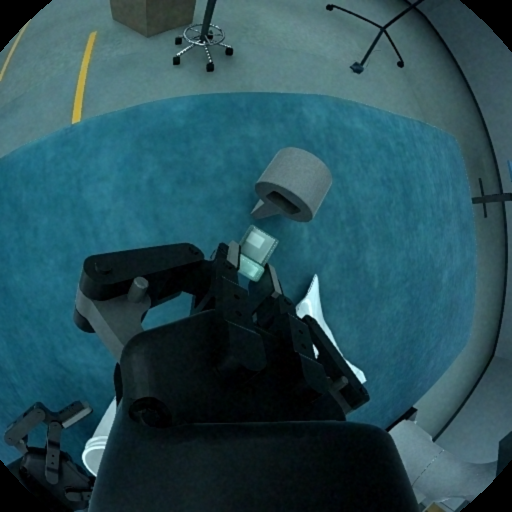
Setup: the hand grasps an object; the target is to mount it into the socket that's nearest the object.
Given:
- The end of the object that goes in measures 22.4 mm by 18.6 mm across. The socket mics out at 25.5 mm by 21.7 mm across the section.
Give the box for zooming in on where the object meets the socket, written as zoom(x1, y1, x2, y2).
zoom(170, 170, 320, 320)
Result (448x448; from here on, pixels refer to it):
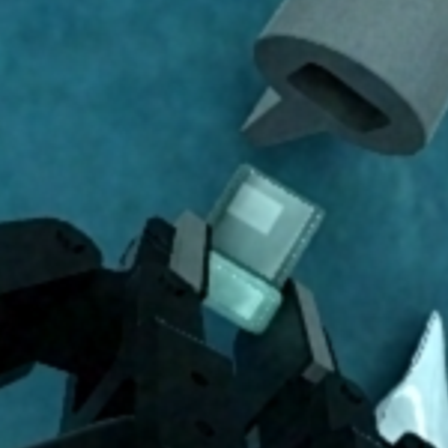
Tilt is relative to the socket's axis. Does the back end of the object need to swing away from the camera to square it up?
No
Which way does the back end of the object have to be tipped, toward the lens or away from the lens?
Toward the lens
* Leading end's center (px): (282, 190)
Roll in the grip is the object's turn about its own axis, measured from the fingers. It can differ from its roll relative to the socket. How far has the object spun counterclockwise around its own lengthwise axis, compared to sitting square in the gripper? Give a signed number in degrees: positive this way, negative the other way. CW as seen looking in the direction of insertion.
16
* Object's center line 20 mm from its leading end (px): (238, 263)
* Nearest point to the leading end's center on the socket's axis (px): (280, 192)
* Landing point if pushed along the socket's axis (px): (340, 96)
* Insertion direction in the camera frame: [0.51, -0.85, 0.13]
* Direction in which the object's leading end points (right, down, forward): [0.51, -0.86, 0.05]
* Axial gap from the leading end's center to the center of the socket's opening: 28.1 mm
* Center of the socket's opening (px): (337, 99)
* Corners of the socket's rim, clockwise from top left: (282, 79), (313, 59), (396, 122), (358, 135)
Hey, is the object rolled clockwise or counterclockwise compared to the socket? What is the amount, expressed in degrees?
15° counterclockwise
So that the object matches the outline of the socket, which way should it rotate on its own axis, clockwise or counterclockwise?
Clockwise
